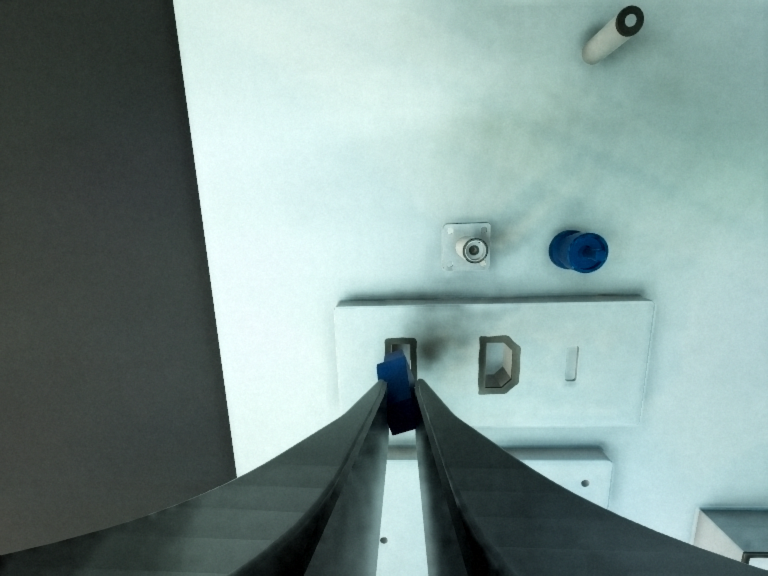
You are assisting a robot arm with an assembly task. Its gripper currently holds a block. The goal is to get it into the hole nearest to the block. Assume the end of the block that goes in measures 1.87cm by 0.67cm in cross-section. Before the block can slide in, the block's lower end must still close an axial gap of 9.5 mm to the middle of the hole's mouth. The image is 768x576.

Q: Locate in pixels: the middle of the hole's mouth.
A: (401, 368)
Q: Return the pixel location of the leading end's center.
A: (402, 374)
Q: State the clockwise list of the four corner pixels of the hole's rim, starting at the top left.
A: (390, 344), (410, 343), (411, 391), (392, 391)
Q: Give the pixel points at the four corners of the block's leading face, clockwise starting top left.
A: (384, 354), (402, 348), (420, 394), (402, 399)
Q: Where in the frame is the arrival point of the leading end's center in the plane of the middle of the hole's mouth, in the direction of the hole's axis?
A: (402, 363)
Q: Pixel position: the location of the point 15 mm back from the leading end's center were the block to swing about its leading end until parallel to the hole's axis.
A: (402, 396)
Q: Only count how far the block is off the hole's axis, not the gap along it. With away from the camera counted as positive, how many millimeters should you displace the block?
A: 2 mm
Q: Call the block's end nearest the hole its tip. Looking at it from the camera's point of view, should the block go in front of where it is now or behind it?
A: behind
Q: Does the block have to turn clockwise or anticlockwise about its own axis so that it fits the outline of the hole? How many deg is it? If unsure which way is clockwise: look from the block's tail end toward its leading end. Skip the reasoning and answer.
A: 19.0° clockwise
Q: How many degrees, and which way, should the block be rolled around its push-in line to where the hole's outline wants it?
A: 19.0° clockwise.
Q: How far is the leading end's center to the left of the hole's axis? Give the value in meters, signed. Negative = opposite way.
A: 0.000
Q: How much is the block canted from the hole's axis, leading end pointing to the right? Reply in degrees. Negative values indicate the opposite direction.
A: 0.8
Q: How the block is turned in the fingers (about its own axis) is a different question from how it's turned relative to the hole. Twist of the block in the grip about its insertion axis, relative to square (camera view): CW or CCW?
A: CCW
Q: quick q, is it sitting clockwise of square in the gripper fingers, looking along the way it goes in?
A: no
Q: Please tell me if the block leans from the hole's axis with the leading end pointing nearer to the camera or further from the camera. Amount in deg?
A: 1.1° nearer
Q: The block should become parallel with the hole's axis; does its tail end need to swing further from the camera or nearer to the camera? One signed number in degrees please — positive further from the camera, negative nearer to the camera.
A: -1.1
